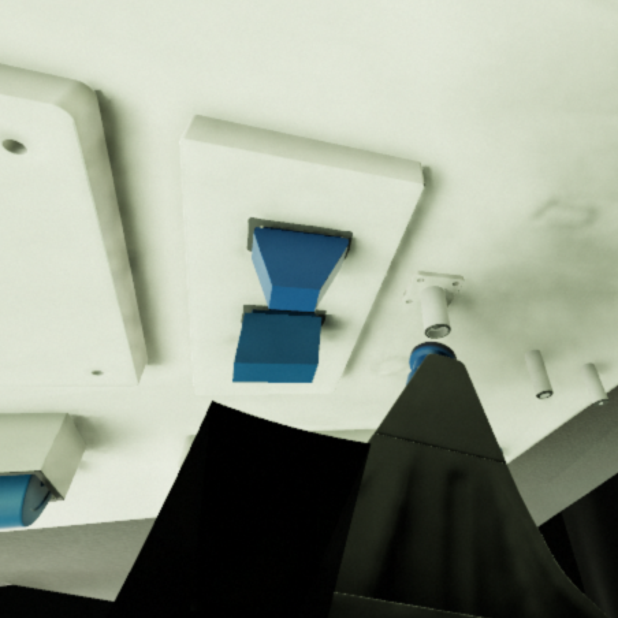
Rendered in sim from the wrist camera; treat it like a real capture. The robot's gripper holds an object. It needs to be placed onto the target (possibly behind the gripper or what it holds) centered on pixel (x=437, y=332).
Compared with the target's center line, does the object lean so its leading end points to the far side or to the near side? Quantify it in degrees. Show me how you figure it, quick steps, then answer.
If it were straight, the object would be seen about 65° from end-on
It's seen about 47° from end-on
Its tail end leans 65 - 47 = 18° to the near side, so its leading end points to the far side
=> 18° to the far side
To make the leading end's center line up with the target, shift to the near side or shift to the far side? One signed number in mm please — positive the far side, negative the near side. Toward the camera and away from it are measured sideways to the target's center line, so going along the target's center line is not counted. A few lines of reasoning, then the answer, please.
Leading end at (433, 357), target at (437, 332)
Gap along the axis ≈ 6.7 mm
Pushed straight on, it lands at (431, 337)
Its miss has a component of 4.1 px to the far side
Scale that way ≈ 1.56 px/mm
Offset = 4.1 / 1.56 = 2.6 mm
=> -2.6
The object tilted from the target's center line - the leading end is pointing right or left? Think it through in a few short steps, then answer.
Leading end at (433, 357)
10 mm back along its center line: (429, 384)
If it were straight, that would be at (437, 390)
The difference has a component of 7.6 px left
At about 3.5 px/mm, that's 7.6 / 3.5 = 2.2 mm
Its tail end leans asin(2.2 / 10) = 13° that way, so its leading end points right
=> Right
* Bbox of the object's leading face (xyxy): [410, 340, 457, 374]
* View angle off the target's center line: 62°
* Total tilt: 22°
